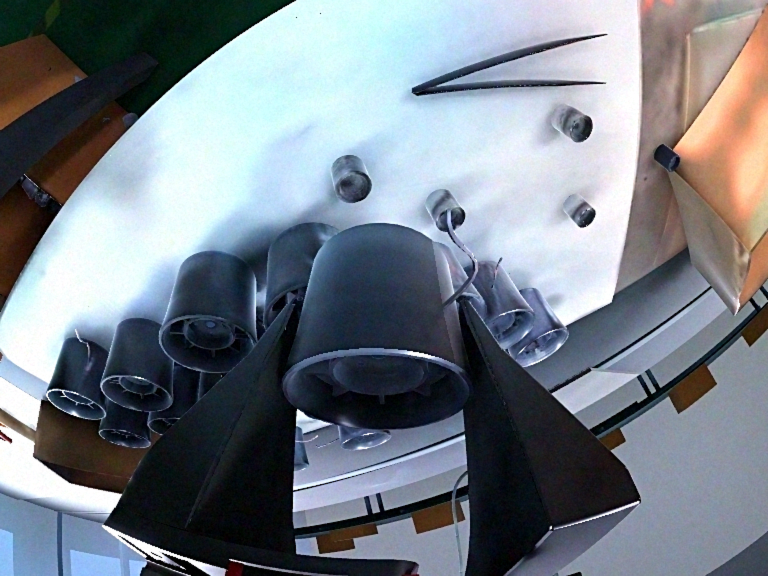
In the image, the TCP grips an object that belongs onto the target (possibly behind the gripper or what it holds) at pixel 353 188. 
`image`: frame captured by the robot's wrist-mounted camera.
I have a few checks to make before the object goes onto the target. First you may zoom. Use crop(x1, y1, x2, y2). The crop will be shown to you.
crop(200, 140, 600, 540)
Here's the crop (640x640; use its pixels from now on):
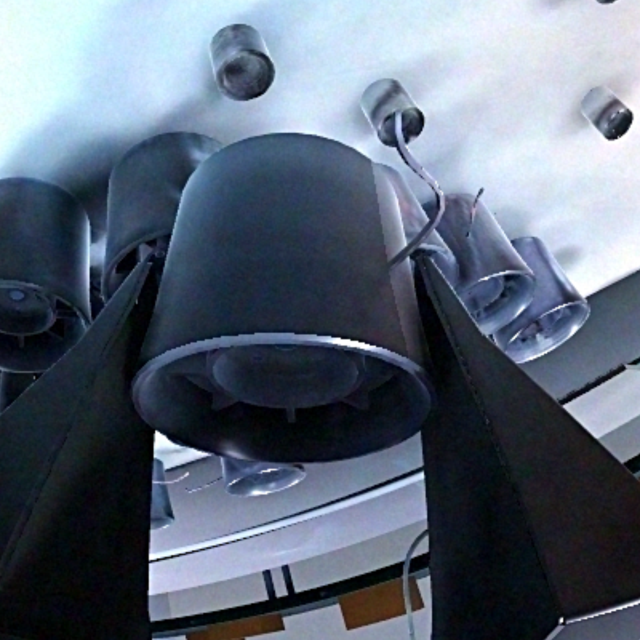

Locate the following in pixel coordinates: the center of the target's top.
(246, 77)

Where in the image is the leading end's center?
(289, 220)

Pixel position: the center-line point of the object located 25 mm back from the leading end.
(287, 306)

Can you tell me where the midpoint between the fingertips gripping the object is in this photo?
(287, 312)

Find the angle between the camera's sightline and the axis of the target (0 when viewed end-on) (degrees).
31

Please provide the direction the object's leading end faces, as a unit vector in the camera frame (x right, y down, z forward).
[0.01, -0.74, 0.67]

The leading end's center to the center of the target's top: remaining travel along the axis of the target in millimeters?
49.9 mm

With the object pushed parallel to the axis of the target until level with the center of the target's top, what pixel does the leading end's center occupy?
(253, 106)

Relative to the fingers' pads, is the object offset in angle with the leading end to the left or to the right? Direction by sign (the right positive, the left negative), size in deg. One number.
1

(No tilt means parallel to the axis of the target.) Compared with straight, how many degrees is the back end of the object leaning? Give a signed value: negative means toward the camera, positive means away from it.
-3°

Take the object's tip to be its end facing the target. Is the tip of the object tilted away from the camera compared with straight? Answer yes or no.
yes

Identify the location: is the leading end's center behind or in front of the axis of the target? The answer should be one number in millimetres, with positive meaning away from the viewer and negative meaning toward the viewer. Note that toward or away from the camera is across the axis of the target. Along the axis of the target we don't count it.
10.7

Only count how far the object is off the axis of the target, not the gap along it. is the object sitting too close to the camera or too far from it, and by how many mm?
too far from the camera, 10.7 mm

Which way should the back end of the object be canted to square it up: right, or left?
It should be canted right.

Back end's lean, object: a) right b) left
b

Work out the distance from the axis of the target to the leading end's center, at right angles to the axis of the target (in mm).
10.7
